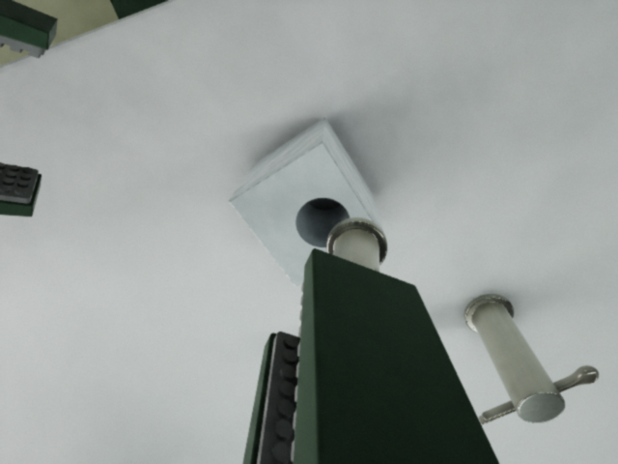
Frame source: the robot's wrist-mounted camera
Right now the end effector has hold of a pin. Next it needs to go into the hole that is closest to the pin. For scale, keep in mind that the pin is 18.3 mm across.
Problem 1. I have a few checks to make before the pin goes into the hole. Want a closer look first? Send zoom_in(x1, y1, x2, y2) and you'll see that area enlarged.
zoom_in(270, 130, 450, 310)
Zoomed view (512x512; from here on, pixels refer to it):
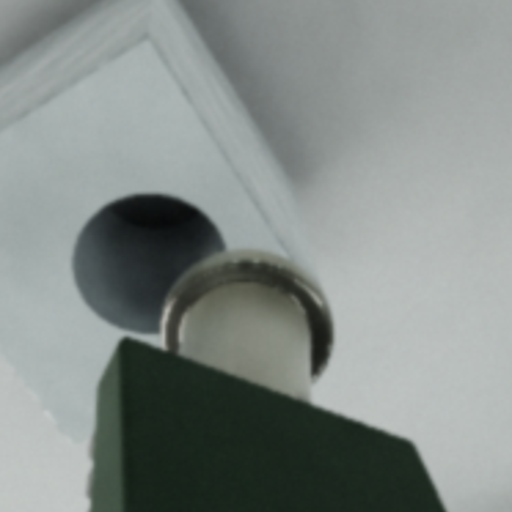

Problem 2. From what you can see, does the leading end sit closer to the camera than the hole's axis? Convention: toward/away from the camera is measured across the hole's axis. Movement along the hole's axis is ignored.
Yes

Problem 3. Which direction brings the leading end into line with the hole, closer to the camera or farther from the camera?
Farther
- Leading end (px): [246, 324]
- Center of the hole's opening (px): [150, 266]
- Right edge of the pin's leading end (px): [332, 326]
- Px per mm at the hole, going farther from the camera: 6.6
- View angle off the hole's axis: 25 deg
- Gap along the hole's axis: 31.1 mm
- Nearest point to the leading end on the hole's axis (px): [142, 383]
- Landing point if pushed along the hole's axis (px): [234, 215]
